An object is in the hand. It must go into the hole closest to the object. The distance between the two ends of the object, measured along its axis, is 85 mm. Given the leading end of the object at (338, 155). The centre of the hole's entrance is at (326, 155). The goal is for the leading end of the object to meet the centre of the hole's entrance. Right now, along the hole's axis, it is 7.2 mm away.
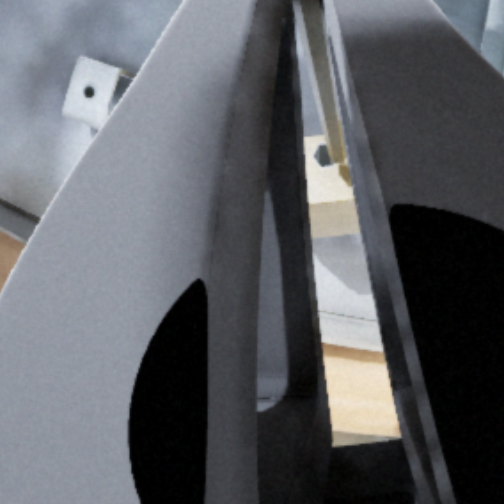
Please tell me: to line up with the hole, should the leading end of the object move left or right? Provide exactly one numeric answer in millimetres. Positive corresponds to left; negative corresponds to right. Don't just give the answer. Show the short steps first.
Leading end at (338, 155), hole at (326, 155)
Gap along the axis ≈ 7.2 mm
Pushed straight in, it lands at (338, 164)
Its miss has a component of 12.2 px right
Scale that way ≈ 3.31 px/mm
Offset = 12.2 / 3.31 = 3.7 mm
=> 3.7
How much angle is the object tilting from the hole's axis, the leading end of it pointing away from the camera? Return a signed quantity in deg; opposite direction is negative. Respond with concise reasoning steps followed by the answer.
If it were straight, the object would be seen about 24° from end-on
It's seen about 21° from end-on
Its tail end leans 24 - 21 = 3° toward the camera, so its leading end points away from the camera
=> 3
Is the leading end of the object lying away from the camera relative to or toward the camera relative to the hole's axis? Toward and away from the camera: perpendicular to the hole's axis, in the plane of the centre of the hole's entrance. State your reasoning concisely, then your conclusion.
Leading end at (338, 155), hole at (326, 155)
Gap along the axis ≈ 7.2 mm
Pushed straight in, it lands at (338, 164)
Its miss has a component of 9.4 px toward the camera
Scale that way ≈ 3.04 px/mm
Offset = 9.4 / 3.04 = 3.1 mm
=> toward
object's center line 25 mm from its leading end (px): (331, 117)
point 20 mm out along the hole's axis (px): (325, 124)
